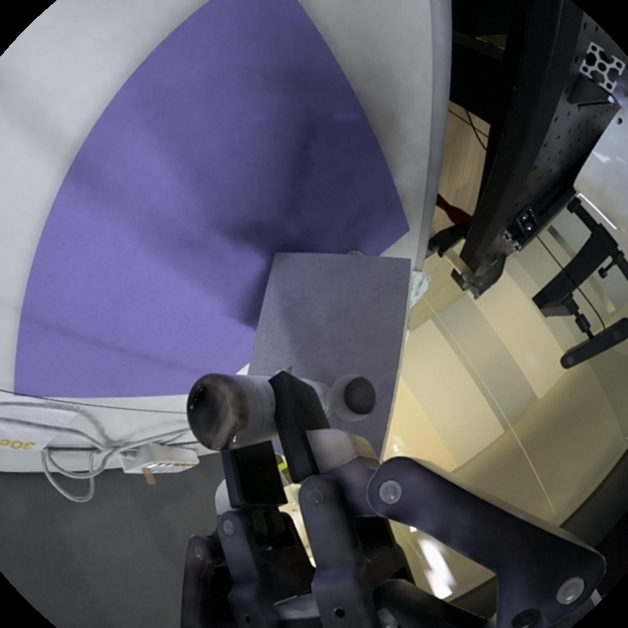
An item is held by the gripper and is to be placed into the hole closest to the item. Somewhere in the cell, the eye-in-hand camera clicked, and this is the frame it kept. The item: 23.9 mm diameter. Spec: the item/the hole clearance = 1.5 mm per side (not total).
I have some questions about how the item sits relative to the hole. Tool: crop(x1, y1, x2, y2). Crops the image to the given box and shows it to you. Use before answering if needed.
crop(210, 300, 440, 530)
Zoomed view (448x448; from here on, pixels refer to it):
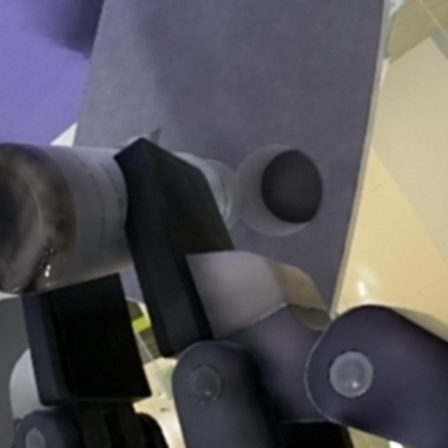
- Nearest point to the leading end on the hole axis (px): [264, 192]
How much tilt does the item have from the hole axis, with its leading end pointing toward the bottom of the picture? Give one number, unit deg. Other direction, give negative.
-1
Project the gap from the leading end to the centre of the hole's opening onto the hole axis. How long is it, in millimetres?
Unclear when looking along the axis: probably 9 to 26 mm. A side view would settle it.
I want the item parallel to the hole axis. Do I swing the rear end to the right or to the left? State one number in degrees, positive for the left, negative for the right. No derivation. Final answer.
-5
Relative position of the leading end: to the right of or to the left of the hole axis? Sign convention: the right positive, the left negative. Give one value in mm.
-15
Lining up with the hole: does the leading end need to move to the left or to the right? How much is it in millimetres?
15 mm right
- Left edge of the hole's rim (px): [231, 190]
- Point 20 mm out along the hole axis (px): [260, 193]
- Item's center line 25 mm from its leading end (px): [165, 203]
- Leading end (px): [208, 197]
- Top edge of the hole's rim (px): [275, 144]
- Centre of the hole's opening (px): [276, 190]
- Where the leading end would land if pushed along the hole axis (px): [225, 195]
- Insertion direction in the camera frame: [0.33, 0.25, 0.91]
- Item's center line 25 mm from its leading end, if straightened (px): [173, 202]
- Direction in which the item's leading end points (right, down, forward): [0.41, 0.23, 0.88]
